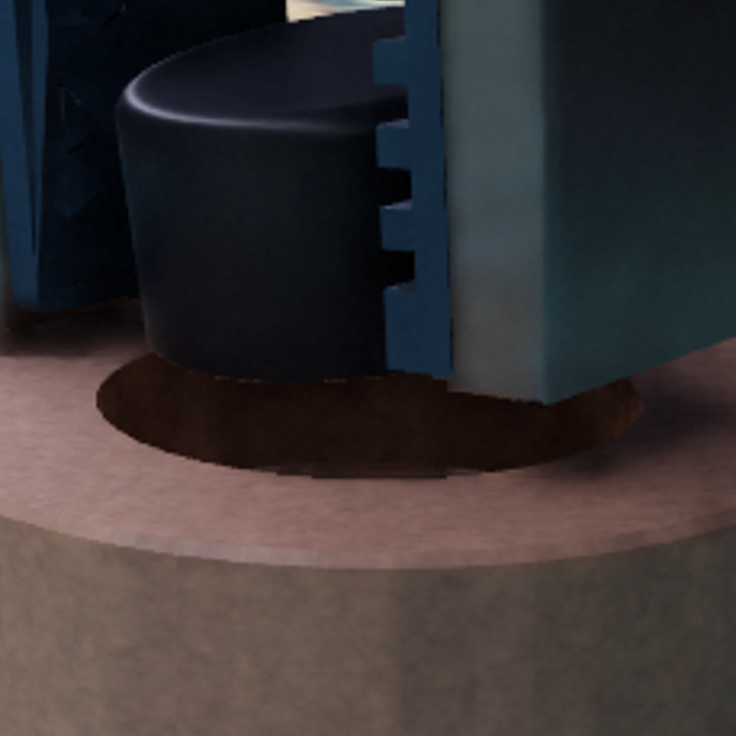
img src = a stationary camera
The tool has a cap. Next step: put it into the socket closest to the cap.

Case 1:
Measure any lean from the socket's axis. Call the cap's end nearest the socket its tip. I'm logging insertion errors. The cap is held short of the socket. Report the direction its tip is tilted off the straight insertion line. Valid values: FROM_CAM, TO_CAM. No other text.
FROM_CAM

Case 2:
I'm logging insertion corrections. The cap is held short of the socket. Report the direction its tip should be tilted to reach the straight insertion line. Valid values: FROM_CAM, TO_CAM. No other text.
TO_CAM

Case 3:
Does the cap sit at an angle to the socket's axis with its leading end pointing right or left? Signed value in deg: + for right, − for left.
9

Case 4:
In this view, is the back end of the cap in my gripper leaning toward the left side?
Yes

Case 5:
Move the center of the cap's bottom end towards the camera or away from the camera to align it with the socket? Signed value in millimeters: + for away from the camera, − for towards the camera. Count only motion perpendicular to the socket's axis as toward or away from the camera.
-7.5

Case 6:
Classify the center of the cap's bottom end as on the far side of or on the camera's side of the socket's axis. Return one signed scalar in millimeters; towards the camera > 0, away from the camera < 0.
-7.5

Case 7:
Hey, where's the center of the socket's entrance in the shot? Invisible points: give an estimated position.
(368, 395)

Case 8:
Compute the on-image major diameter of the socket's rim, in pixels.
545 px

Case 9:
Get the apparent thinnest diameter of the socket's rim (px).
155 px

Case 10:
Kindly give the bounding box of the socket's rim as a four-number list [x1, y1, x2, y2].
[96, 324, 641, 479]

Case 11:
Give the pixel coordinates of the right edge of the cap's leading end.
(611, 271)

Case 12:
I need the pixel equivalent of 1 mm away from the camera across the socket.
5.3

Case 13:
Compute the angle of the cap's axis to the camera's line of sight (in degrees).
72 deg

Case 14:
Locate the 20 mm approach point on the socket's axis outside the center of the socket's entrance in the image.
(372, 19)

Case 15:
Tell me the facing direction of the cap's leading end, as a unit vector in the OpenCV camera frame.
[0.15, 0.92, 0.37]

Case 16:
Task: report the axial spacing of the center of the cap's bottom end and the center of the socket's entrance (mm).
3.1 mm

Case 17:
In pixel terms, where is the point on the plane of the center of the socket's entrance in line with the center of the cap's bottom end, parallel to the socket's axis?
(376, 357)
